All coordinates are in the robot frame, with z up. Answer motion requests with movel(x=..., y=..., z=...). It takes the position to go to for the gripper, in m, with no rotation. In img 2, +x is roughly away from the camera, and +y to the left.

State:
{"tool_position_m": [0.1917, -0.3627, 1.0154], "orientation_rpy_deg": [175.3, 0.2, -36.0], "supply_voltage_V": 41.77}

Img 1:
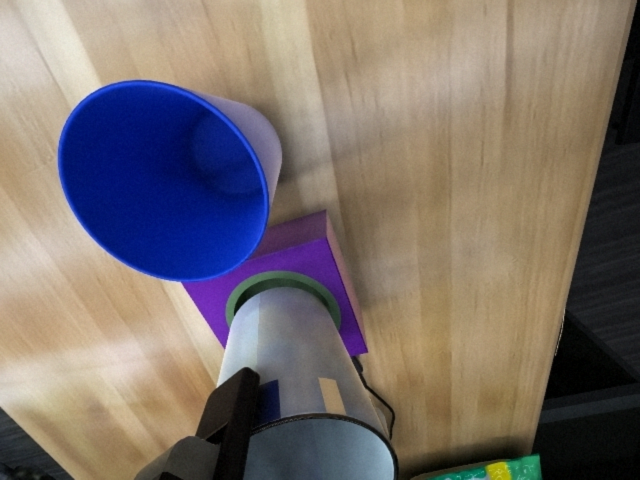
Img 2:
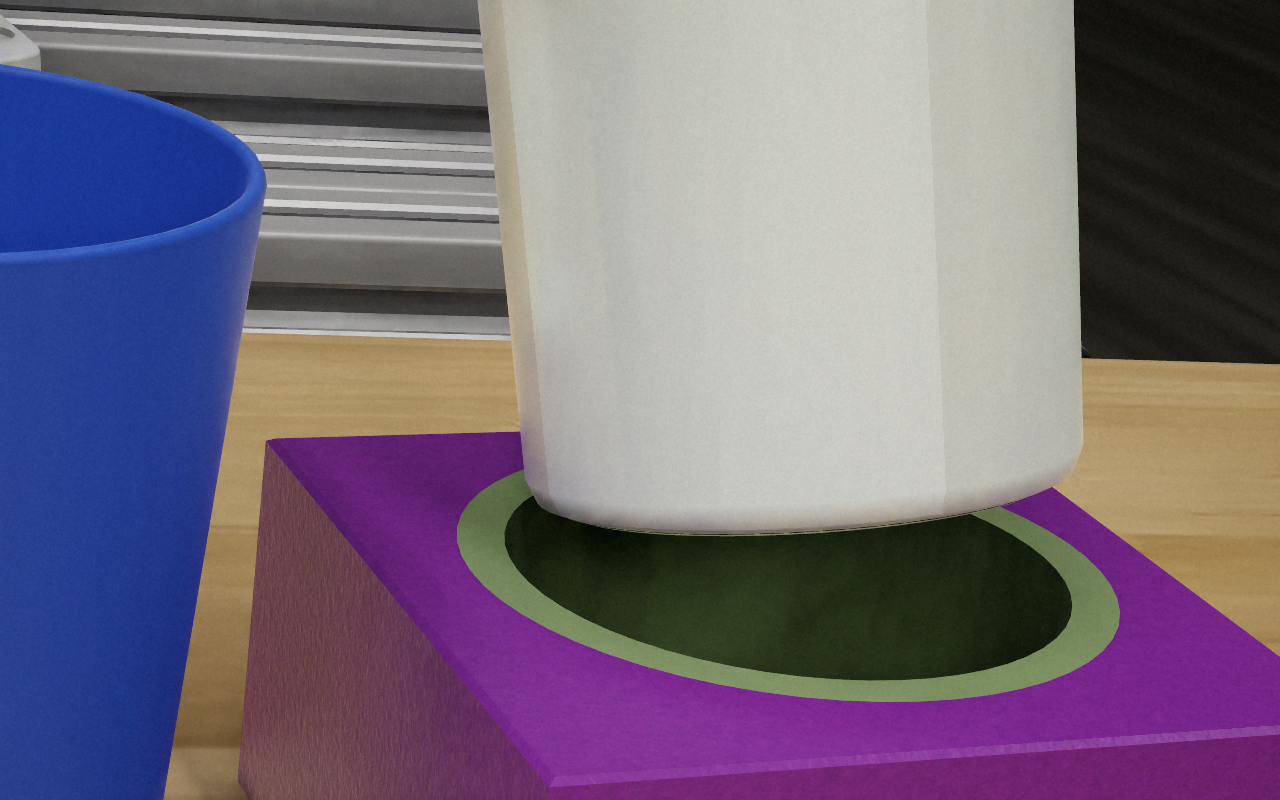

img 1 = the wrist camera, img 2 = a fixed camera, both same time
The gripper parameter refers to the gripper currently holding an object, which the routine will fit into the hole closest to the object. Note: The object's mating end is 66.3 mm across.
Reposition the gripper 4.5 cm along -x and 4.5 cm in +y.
movel(x=0.1467, y=-0.3177, z=1.0154)

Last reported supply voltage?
41.77 V

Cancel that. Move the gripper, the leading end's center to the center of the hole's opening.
movel(x=0.1911, y=-0.3620, z=1.0064)
